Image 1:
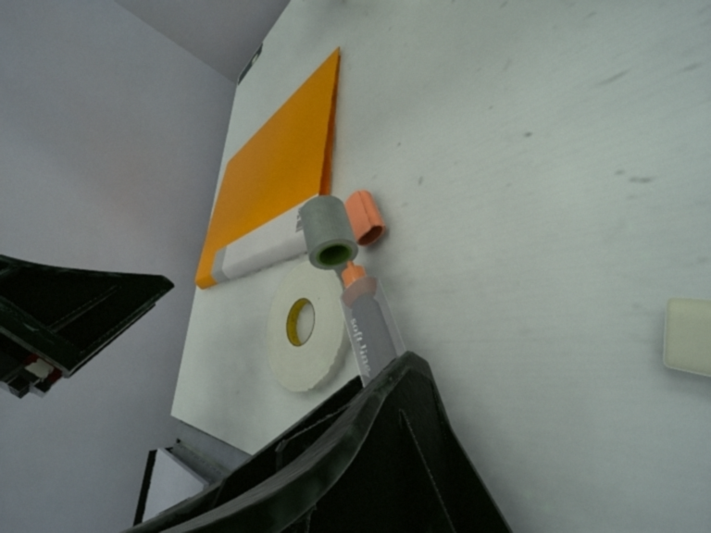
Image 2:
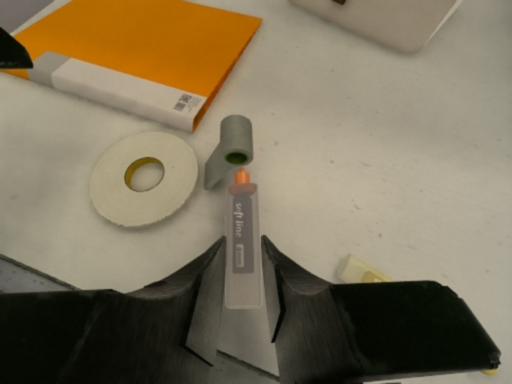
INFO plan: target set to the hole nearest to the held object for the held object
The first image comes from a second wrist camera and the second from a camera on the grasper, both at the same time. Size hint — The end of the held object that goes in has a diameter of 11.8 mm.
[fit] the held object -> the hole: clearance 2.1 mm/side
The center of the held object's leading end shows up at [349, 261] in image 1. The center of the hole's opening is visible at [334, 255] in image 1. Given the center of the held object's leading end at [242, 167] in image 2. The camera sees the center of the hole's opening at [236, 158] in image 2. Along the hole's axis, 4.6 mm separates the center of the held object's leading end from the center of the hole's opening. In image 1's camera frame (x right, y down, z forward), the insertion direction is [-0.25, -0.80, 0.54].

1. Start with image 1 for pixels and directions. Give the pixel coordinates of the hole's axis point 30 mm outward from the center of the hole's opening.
[347, 305]

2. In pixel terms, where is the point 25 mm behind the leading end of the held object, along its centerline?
[363, 303]

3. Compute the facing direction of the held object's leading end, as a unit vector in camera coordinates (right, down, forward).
[-0.27, -0.81, 0.51]

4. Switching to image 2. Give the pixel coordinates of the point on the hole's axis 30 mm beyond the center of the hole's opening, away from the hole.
[236, 193]

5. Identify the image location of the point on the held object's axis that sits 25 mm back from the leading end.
[242, 196]

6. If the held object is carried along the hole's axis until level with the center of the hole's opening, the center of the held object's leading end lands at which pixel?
[241, 162]

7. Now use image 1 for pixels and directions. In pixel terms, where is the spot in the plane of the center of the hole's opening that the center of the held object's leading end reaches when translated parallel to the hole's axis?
[347, 254]

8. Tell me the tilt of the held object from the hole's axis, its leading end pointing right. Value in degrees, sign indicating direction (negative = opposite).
-1

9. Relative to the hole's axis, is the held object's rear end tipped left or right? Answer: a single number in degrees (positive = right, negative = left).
1

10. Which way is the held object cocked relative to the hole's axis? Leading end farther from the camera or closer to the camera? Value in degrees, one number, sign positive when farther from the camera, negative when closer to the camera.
-2

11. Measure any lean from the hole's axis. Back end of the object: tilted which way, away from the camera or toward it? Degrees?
Away from the camera, 2°

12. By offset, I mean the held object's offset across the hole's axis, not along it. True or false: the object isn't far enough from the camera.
False

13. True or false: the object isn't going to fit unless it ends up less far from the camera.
True

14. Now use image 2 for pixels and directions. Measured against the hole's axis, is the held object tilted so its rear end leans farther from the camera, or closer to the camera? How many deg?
2° farther

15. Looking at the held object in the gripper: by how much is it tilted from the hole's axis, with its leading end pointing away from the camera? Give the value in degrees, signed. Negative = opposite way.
-2

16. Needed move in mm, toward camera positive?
5.8 mm

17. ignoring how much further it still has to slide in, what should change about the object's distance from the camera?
make it closer
